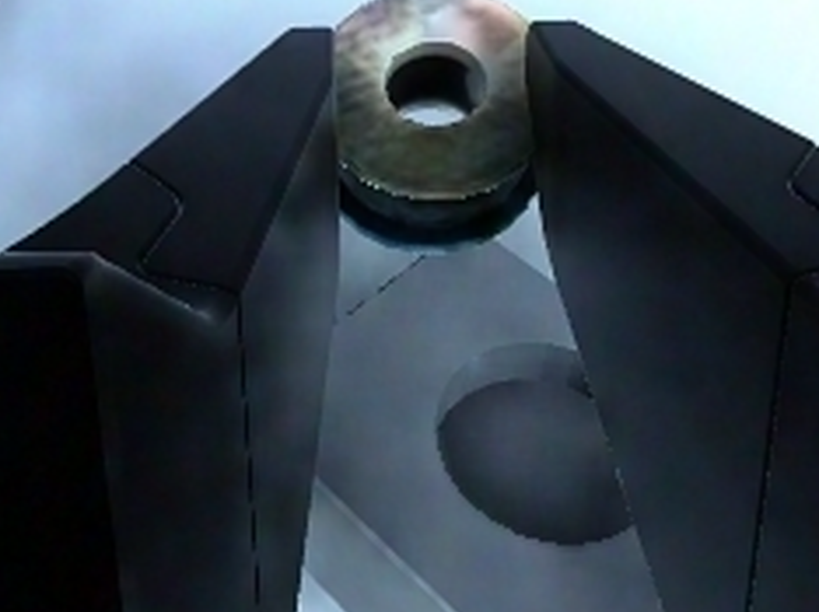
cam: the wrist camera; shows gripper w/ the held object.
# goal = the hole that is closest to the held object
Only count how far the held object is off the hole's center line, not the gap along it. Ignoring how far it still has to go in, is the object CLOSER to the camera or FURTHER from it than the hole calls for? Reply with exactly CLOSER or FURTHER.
FURTHER

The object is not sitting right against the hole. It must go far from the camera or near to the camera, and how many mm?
Near to the camera, by 4.4 mm.

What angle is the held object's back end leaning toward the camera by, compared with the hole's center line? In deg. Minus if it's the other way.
18

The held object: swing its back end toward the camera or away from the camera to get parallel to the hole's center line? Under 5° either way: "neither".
away

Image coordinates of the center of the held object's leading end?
[428, 148]

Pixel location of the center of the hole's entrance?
[548, 435]

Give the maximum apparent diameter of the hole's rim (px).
239 px

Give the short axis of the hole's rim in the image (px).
191 px

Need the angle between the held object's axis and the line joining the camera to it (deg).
30°

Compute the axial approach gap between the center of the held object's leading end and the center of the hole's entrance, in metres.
0.0332 m

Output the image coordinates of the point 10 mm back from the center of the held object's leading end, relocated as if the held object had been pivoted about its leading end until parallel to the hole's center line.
[438, 69]

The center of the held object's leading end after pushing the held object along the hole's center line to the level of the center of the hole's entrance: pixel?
[402, 365]
